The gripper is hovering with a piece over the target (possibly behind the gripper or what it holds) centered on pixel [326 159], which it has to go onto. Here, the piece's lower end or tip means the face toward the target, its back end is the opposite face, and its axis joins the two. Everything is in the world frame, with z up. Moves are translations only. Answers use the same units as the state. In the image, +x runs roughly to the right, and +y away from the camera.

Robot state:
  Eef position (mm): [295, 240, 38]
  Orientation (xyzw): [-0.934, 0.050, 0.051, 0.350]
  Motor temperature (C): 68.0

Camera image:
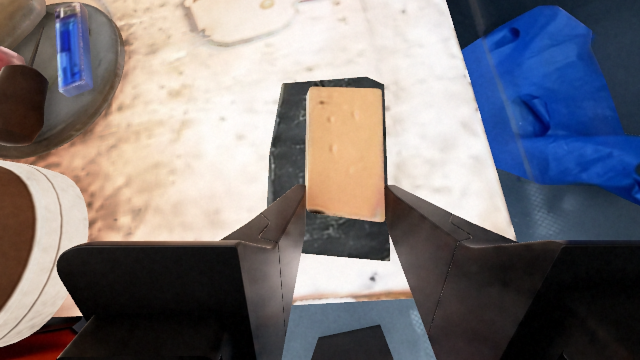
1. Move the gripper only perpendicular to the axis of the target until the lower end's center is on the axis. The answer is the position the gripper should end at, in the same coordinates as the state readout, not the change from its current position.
[286, 244, 38]
